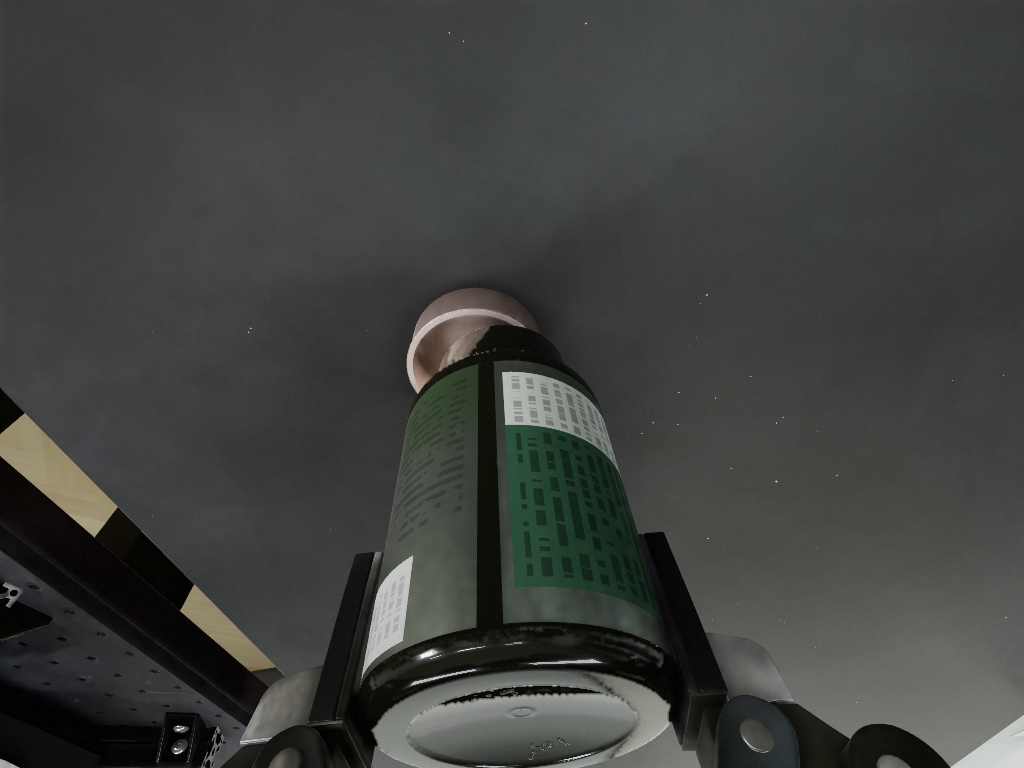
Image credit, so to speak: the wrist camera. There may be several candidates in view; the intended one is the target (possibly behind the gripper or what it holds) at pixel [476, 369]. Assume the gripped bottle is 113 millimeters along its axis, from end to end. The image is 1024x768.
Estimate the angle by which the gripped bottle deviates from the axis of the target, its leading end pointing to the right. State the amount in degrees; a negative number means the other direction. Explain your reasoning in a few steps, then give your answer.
Leading end at (502, 379)
50 mm back along its center line: (508, 481)
If it were straight, that would be at (504, 480)
The difference has a component of 3.7 px to the right
At about 3.38 px/mm, that's 3.7 / 3.38 = 1.1 mm
Its back end leans asin(1.1 / 50) = 1° that way, so its leading end points to the left
Final answer: -1

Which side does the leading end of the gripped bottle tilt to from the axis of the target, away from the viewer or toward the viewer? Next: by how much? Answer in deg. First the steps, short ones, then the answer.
If it were straight, the gripped bottle would be seen about 37° from end-on
It's seen about 37° from end-on
Its back end leans 37 - 37 = 0°
Final answer: 0°

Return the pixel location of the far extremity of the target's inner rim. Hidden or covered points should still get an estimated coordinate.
(476, 417)

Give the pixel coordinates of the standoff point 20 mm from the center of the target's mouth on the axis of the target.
(474, 402)

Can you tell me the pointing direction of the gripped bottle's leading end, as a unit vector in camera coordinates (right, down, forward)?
[-0.05, -0.61, 0.79]

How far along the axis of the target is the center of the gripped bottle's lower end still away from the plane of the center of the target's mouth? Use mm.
6.7 mm

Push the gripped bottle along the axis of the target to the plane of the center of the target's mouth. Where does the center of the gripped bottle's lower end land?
(502, 368)

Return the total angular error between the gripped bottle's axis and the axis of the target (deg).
1
